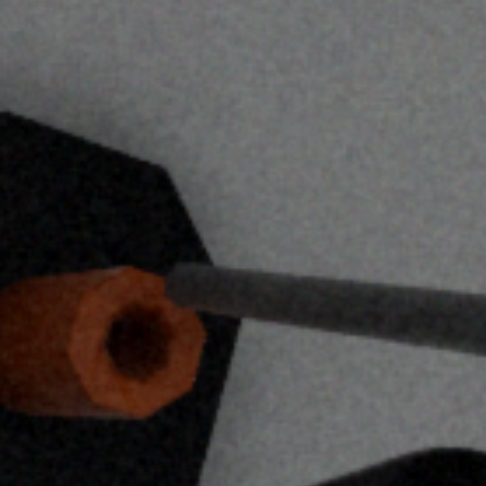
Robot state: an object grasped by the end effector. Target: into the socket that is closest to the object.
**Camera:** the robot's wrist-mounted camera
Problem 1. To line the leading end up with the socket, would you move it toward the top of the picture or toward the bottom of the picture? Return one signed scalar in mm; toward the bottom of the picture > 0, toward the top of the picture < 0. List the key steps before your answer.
Leading end at [180, 284], socket at [138, 342]
Gap along the axis ≈ 11.8 mm
Pushed straight in, it lands at [144, 288]
Its miss has a component of 53.1 px toward the top of the picture
Scale that way ≈ 7.06 px/mm
Offset = 53.1 / 7.06 = 7.5 mm
Answer: 7.5

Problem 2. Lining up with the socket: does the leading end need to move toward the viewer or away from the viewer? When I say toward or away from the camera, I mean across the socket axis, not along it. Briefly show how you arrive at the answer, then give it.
Leading end at [180, 284], socket at [138, 342]
Gap along the axis ≈ 11.8 mm
Pushed straight in, it lands at [144, 288]
Its miss has a component of 9.9 px away from the viewer
Scale that way ≈ 6.57 px/mm
Offset = 9.9 / 6.57 = 1.5 mm
Answer: toward

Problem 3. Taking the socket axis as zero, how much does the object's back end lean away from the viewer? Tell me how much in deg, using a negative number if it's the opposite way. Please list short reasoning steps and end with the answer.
If it were straight, the object would be seen about 25° from end-on
It's seen about 20° from end-on
Its back end leans 25 - 20 = 5° toward the viewer, so its leading end points away from the viewer
Answer: -5

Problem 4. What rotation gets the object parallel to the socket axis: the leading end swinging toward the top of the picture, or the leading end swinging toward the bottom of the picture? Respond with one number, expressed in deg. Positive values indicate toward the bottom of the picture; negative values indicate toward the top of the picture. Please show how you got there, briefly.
Leading end at [180, 284]
50 mm back along its center line: [329, 304]
If it were straight, that would be at [364, 266]
The difference has a component of 35.1 px toward the bottom of the picture
At about 8.56 px/mm, that's 35.1 / 8.56 = 4.1 mm
Its back end leans asin(4.1 / 50) = 5° that way, so its leading end points toward the top of the picture
Answer: 5
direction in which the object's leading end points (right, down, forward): [-0.51, 0.02, 0.86]
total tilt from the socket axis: 7 degrees
